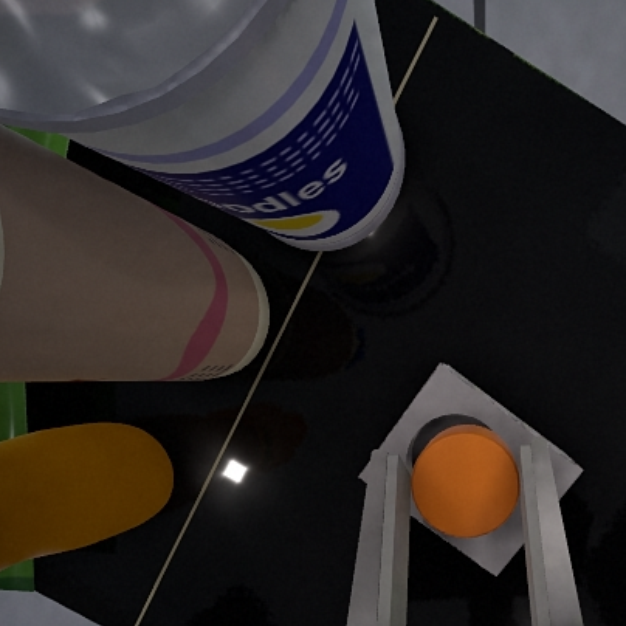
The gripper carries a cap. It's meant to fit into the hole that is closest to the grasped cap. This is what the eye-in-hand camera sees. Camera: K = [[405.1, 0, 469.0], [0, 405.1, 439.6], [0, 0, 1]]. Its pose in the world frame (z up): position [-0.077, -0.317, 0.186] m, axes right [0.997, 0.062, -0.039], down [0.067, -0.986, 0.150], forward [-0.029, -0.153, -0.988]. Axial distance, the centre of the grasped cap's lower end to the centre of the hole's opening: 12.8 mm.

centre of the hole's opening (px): [455, 463]
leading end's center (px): [467, 472]
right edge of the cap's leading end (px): [516, 473]
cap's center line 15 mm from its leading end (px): [465, 484]
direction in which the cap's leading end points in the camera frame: [0.04, -0.15, 0.99]
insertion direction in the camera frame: [0.04, -0.15, 0.99]
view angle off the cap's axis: 13°
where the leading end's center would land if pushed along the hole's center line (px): [469, 464]
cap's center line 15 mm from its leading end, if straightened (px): [465, 484]
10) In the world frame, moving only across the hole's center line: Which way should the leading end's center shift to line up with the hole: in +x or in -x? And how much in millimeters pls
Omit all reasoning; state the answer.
-x, 5 mm
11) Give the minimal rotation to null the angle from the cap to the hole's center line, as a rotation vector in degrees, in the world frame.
[0, 0, 0]
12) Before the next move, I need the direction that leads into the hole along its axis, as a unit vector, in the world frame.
[0.00, 0.00, -1.00]
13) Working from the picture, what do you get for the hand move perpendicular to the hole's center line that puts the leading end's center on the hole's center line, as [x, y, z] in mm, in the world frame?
[-5.0, 0.1, 0.0]
